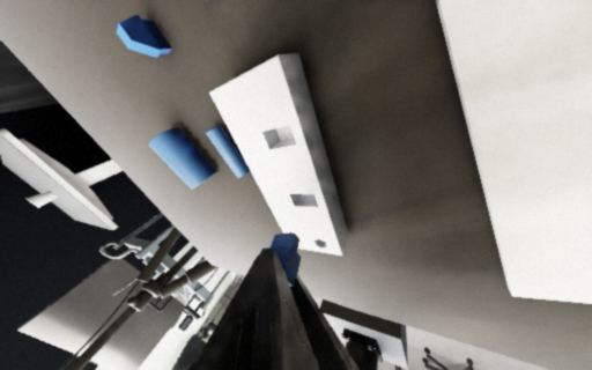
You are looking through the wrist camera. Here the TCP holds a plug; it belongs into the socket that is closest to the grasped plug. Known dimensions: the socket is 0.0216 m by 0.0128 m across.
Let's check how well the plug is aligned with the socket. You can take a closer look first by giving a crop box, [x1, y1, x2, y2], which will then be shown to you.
[220, 190, 340, 310]
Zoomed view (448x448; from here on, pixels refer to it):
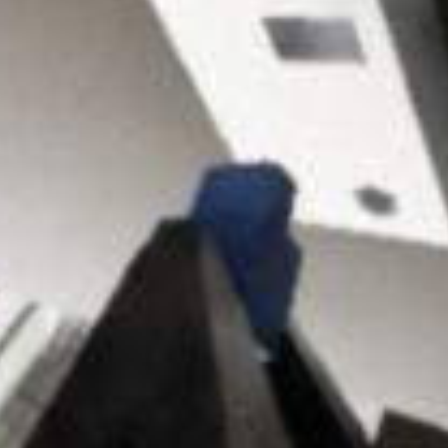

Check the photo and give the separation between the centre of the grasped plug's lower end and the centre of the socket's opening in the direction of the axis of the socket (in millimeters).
35.5

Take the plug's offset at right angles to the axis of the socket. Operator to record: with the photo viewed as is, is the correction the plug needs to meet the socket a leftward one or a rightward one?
Leftward

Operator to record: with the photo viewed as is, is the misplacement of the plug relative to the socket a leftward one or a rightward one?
Rightward

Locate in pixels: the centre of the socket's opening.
[312, 40]

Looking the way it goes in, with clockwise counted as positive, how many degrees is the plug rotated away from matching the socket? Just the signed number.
-7

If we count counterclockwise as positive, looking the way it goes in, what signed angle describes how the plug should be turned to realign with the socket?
-7°

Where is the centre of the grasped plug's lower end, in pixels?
[247, 177]

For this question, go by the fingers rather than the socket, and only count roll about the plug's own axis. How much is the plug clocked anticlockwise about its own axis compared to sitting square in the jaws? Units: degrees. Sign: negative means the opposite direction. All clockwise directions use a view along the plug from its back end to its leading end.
-7

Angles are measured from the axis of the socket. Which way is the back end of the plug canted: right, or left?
It's canted right.

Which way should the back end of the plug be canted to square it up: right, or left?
It should be canted left.

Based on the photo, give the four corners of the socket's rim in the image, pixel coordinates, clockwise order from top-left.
[259, 17], [350, 15], [368, 64], [279, 62]

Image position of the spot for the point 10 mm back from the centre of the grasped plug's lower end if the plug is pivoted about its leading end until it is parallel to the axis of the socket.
[219, 226]

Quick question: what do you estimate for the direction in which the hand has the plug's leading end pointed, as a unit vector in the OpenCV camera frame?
[0.22, -0.65, 0.73]

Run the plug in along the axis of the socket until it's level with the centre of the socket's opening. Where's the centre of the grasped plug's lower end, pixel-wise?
[321, 44]

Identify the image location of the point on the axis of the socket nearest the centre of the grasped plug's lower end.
[236, 171]
